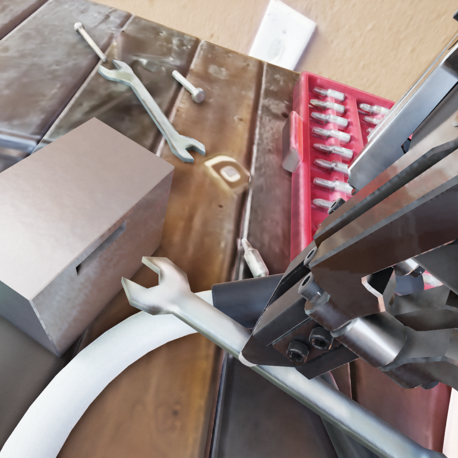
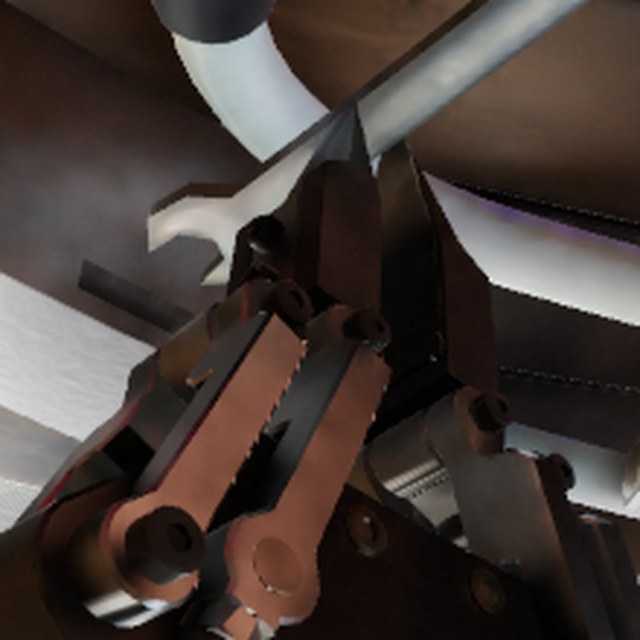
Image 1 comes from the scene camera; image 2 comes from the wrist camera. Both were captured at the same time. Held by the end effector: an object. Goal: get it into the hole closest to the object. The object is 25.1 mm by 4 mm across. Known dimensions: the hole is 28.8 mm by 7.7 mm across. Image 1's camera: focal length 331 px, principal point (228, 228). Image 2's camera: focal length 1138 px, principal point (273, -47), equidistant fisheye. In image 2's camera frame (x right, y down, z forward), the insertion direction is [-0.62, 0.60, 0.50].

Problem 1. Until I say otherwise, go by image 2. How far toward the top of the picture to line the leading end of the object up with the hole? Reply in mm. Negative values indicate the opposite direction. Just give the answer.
-1.9
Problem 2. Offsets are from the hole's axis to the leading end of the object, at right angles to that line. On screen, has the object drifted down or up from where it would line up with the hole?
Up
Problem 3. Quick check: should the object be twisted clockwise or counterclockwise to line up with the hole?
counterclockwise
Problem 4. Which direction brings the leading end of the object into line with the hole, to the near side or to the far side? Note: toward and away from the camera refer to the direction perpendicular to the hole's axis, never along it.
near side
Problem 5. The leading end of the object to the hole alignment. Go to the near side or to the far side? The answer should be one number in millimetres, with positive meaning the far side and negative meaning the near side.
-1.9
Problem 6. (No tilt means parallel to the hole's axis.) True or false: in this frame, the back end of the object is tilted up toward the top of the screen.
False
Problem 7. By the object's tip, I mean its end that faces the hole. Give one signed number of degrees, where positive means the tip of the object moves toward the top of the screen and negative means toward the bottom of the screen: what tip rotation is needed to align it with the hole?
-2.0
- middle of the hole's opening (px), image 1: (103, 247)
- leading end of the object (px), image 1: (132, 268)
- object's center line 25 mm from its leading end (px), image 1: (181, 302)
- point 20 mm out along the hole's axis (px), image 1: (142, 273)
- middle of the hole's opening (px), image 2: (137, 301)
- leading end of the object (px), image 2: (175, 261)
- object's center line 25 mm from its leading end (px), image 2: (252, 208)
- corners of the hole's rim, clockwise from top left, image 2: (83, 258), (194, 313), (190, 342), (77, 287)
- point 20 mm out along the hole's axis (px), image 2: (191, 260)
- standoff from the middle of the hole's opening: 14.4 mm
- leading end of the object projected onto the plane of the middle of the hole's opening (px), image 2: (137, 290)
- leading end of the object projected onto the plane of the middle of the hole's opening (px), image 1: (104, 249)
